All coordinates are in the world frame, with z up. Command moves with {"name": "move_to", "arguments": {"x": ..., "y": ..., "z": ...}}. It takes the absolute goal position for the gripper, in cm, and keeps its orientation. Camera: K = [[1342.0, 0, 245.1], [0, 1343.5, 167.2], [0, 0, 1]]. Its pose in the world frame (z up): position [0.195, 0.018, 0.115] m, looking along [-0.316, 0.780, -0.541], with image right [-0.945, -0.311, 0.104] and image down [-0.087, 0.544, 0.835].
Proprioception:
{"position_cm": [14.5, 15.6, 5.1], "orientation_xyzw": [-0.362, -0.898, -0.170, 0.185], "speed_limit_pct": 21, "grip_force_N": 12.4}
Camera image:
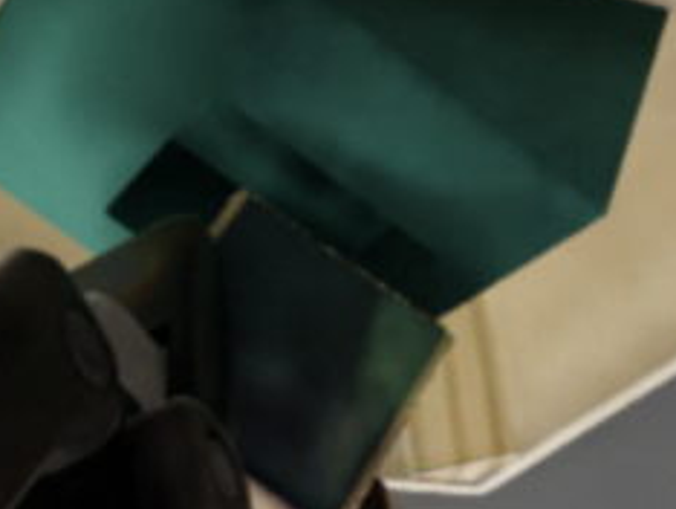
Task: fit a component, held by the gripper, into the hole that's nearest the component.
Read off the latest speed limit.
21%

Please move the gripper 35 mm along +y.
{"name": "move_to", "arguments": {"x": 14.5, "y": 19.1, "z": 5.1}}

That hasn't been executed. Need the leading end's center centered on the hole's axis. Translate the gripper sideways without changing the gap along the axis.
{"name": "move_to", "arguments": {"x": 15.3, "y": 15.5, "z": 4.6}}
